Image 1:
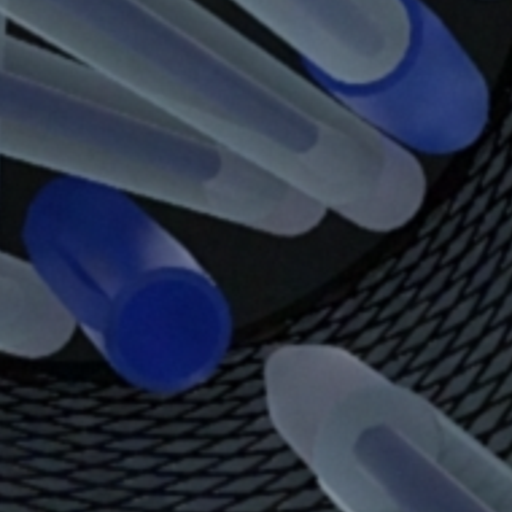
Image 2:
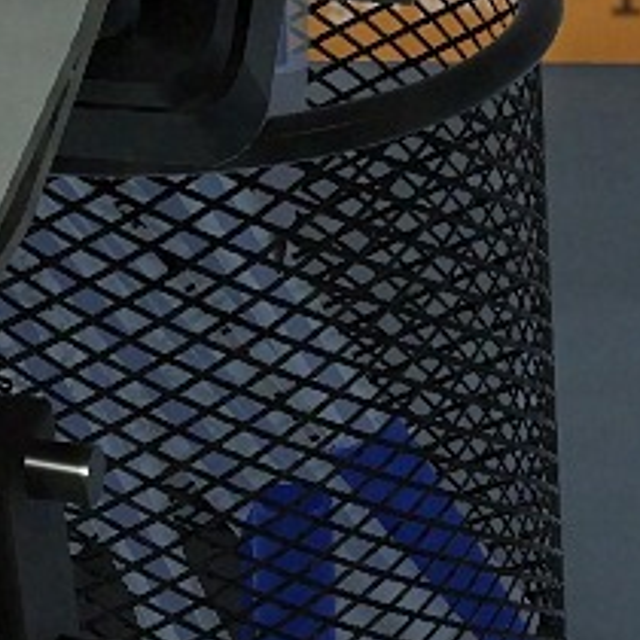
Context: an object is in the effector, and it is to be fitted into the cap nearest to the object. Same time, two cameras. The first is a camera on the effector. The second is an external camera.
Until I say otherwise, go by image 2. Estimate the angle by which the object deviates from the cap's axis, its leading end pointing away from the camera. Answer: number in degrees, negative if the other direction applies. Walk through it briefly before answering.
If it were straight, the object would be seen about 66° from end-on
It's seen about 67° from end-on
Its tail end leans 67 - 66 = 1° farther from the camera, so its leading end points closer to the camera
So: -1

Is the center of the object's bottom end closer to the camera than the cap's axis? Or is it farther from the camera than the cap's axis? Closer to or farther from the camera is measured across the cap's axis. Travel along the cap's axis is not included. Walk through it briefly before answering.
Image 2: leading end at (279, 272), cap at (292, 499)
Image 1: leading end at (265, 349), cap at (168, 330)
Let g be the gap along the axis, d the offset away from image 2's camera, and s the offset to the right in image 2
s ≈ -0.4 mm
In image 2 it looks 25.7 mm out along the axis: 0.88 g + 0.47 d = 25.7
In image 1 it looks 4.0 mm across the axis (right is positive): 0.79 d + 0.61 s = 4.0
Solving: g = 26.3 mm, d = 5.4 mm
So: Farther

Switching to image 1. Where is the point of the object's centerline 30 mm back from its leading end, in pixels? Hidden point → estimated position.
(405, 474)

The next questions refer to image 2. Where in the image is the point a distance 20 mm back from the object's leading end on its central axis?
(276, 105)

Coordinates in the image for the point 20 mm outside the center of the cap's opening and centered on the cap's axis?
(286, 343)

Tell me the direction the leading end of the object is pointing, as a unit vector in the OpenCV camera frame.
[0.00, 0.87, 0.49]

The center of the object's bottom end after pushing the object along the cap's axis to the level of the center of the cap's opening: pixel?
(287, 478)

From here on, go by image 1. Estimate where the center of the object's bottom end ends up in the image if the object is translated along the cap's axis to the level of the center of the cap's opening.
(181, 257)

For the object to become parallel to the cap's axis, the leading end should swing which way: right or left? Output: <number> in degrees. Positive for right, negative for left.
1

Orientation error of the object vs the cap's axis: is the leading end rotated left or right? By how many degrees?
Left, 1°
